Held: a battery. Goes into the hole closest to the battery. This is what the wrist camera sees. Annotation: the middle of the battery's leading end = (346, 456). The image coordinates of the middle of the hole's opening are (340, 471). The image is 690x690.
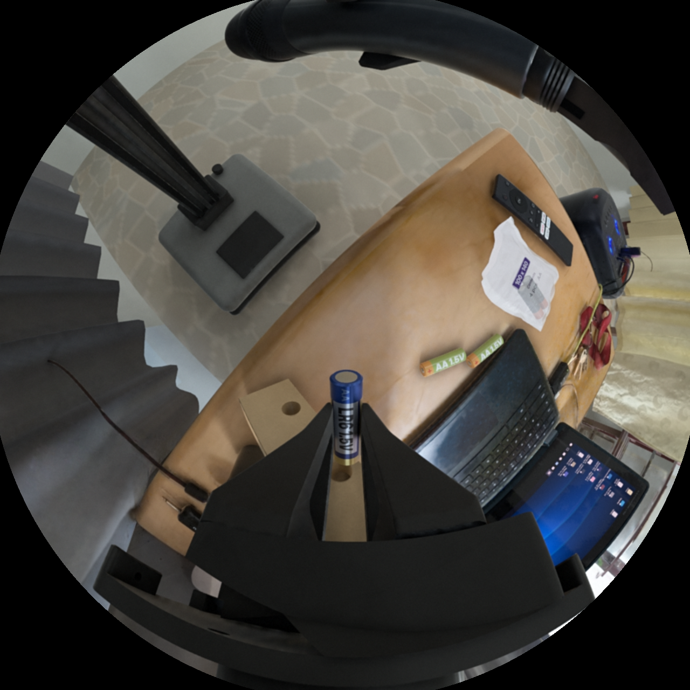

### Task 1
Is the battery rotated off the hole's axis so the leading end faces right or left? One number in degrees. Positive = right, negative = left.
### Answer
0

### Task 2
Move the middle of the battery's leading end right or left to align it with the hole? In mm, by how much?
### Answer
4 mm left

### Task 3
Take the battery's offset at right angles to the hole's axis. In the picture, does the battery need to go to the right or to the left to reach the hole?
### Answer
It needs to go to the left.

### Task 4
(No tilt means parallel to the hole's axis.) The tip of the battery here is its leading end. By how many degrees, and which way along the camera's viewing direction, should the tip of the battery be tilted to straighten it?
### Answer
10° away from the camera

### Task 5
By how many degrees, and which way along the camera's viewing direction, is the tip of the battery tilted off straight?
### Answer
10° toward the camera

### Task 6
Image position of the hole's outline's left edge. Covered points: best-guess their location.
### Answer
(327, 471)

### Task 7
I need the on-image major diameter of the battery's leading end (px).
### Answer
27

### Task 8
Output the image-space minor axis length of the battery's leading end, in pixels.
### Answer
19

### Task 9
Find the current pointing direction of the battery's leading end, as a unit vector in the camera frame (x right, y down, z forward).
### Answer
[0.01, 0.93, 0.38]

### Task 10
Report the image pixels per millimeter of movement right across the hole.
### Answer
1.7

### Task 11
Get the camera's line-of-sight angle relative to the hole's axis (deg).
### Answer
29

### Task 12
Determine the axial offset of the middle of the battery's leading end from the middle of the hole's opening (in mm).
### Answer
20

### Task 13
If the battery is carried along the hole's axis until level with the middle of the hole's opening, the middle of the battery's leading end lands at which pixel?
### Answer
(346, 473)
